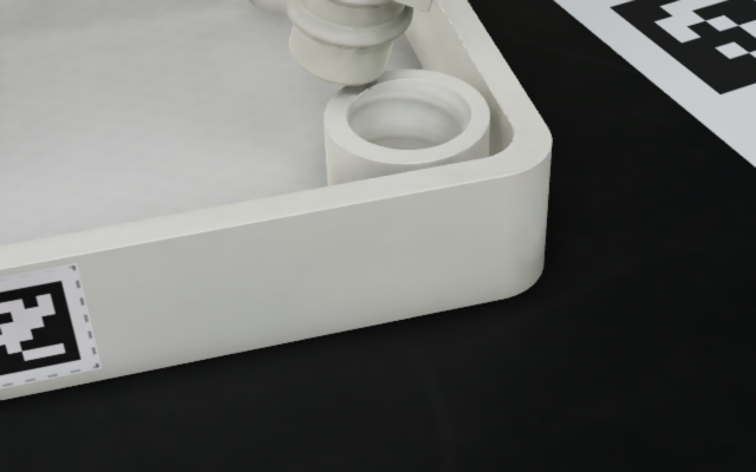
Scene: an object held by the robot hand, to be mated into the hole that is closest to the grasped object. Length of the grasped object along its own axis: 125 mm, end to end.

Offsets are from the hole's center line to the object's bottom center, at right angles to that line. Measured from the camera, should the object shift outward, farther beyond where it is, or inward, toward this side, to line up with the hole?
Inward
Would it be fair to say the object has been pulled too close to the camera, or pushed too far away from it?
pushed
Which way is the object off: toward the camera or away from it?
Away from the camera, 14.1 mm.
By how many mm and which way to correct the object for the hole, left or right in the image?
14.0 mm right
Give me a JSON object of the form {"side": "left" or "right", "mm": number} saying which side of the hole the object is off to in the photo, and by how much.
{"side": "left", "mm": 14.0}
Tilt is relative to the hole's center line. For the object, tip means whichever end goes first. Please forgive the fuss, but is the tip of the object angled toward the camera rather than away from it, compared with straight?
No
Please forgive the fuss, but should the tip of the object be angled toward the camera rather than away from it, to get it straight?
Yes
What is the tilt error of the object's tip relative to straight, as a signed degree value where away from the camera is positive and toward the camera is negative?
+3.7°
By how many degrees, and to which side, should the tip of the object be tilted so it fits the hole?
16.0° to the right
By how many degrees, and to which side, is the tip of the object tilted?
16.0° to the left
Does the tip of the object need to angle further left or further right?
Further right
